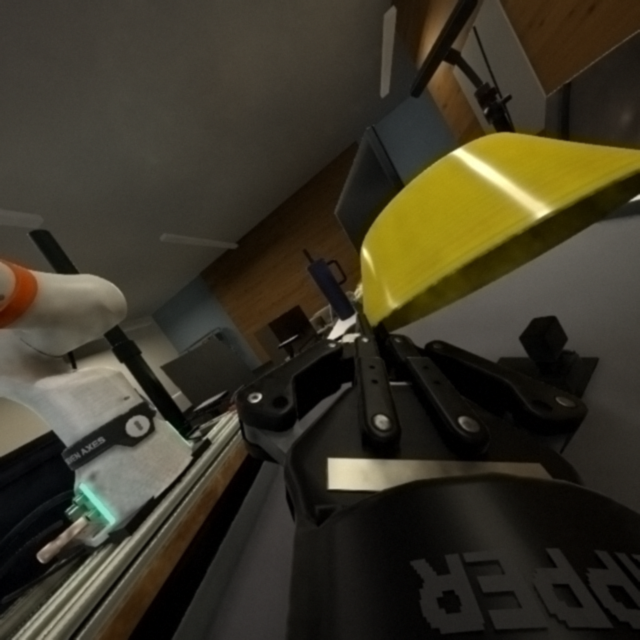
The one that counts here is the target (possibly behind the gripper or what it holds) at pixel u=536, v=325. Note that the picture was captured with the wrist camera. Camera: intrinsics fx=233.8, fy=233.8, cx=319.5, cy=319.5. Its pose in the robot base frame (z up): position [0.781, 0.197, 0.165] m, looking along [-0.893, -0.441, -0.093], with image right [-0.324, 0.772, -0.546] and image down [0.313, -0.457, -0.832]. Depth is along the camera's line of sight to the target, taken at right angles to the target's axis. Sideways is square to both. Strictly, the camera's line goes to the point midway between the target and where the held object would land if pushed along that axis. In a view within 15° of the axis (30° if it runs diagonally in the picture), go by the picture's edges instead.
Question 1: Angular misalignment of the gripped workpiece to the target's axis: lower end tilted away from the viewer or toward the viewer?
toward
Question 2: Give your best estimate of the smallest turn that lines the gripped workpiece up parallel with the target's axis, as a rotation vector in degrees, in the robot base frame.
[-3, 21, 0]
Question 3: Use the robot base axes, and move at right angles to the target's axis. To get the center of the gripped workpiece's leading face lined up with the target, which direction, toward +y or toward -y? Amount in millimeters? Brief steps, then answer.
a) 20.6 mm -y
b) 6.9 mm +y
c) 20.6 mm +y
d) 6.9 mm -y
Move to the right ≈ 17.8 mm, along [0.18, 0.98, 0.00]
Move away from the viewer ≈ 17.6 mm, along [-0.98, 0.18, 0.00]
y: 17.8 × 0.98 + 17.6 × 0.18 = 20.6 mm
Final answer: c
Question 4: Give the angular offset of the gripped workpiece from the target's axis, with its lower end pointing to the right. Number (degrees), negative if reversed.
6
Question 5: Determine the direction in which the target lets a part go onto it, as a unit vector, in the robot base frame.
[0.00, 0.00, -1.00]
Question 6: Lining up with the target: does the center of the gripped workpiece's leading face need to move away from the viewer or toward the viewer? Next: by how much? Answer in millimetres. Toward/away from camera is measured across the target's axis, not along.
away, 17.6 mm
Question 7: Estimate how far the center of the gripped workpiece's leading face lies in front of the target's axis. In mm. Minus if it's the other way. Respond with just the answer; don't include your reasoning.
17.6
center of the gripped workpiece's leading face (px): (477, 281)
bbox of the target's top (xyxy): [517, 314, 555, 337]
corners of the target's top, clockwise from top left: (532, 317), (555, 314), (541, 335), (517, 337)
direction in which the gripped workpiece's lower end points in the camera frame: [0.43, 0.87, -0.25]
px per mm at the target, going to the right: 1.7
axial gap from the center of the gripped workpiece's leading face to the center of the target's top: 54.7 mm
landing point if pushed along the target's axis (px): (512, 344)
